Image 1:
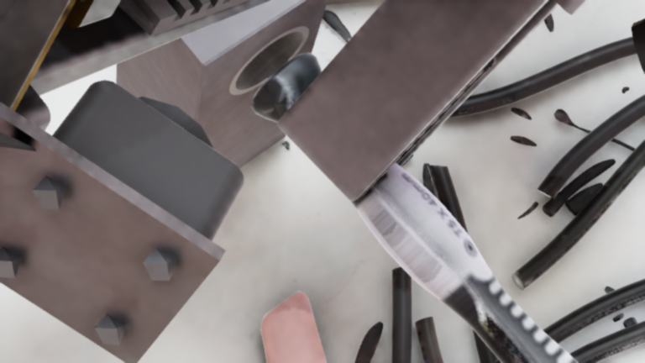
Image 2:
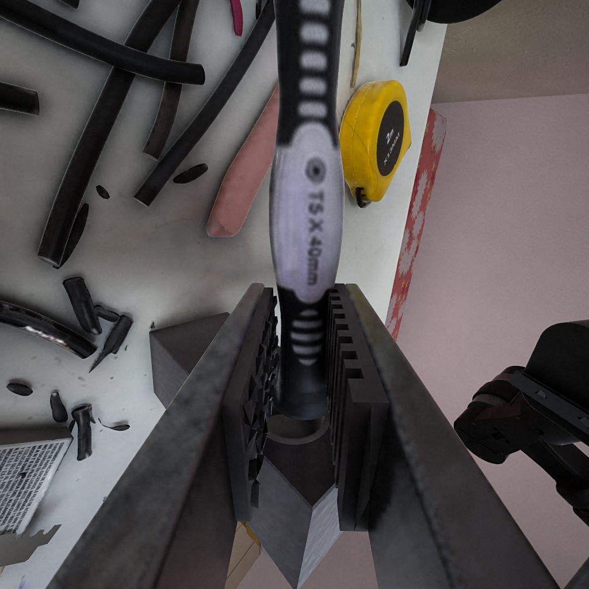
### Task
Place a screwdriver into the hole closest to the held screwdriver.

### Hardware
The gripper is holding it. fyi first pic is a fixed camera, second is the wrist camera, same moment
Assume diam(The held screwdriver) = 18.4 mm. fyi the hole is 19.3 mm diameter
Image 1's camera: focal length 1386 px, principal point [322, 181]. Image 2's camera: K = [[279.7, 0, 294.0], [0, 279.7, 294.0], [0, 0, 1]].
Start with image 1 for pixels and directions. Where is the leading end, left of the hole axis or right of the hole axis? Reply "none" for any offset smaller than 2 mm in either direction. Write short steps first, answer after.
Leading end at [277, 75], hole at [269, 61]
Gap along the axis ≈ 4.7 mm
Pushed straight in, it lands at [264, 60]
Its miss has a component of 3.6 px left
Scale that way ≈ 4.46 px/mm
Offset = 3.6 / 4.46 = 0.8 mm
Answer: none
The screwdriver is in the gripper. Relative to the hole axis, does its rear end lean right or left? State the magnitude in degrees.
3 degrees right
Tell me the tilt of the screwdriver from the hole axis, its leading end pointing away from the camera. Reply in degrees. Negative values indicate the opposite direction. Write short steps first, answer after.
If it were straight, the screwdriver would be seen about 74° from end-on
It's seen about 80° from end-on
Its rear end leans 80 - 74 = 6° farther from the camera, so its leading end points closer to the camera
Answer: -6
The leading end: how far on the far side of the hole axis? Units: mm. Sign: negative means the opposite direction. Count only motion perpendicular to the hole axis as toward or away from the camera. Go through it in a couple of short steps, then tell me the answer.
Image 1: leading end at [277, 75], hole at [269, 61]
Image 2: leading end at [303, 398], hole at [290, 409]
Let g be the gap along the axis, d the offset away from image 1's camera, and s the offset to the right in image 1
s ≈ -0.8 mm
In image 1 it looks 3.6 mm out along the axis: 0.96 g + 0.28 d = 3.6
In image 2 it looks 3.2 mm across the axis (right is positive): -0.95 d - 0.32 s = 3.2
Solving: g = 4.7 mm, d = -3.1 mm
Answer: -3.1
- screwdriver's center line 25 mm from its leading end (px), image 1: [352, 158]
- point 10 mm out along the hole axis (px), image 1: [297, 94]
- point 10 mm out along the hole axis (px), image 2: [294, 380]
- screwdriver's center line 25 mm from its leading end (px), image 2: [305, 316]
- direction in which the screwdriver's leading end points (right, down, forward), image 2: [0.00, 0.93, 0.36]
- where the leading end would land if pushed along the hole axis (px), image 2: [301, 412]
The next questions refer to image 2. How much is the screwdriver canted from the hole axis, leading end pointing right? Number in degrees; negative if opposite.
6
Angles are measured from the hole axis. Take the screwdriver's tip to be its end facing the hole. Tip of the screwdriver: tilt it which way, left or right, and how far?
6° to the left
